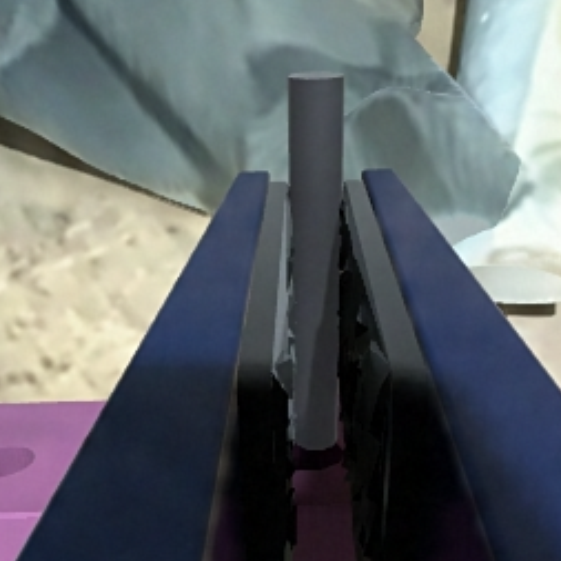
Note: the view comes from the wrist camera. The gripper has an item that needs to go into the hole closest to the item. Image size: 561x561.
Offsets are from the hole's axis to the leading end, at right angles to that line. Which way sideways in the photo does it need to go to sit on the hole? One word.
left

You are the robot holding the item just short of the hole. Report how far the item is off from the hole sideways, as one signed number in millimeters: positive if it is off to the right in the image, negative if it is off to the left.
+1 mm

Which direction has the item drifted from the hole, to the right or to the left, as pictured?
It has drifted to the right.

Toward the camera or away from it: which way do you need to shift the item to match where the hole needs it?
Toward

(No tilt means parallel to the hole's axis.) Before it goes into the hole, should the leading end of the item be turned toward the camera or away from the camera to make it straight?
toward

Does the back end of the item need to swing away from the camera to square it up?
Yes
